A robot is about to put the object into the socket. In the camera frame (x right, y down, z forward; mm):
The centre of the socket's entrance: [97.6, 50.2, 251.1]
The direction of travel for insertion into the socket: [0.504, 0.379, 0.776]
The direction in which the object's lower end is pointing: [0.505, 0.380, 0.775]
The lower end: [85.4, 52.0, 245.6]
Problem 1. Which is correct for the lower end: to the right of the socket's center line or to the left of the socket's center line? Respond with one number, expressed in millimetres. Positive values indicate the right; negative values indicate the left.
-9
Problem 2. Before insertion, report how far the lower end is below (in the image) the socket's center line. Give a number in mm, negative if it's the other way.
+4
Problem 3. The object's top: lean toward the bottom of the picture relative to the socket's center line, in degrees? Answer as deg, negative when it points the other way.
0
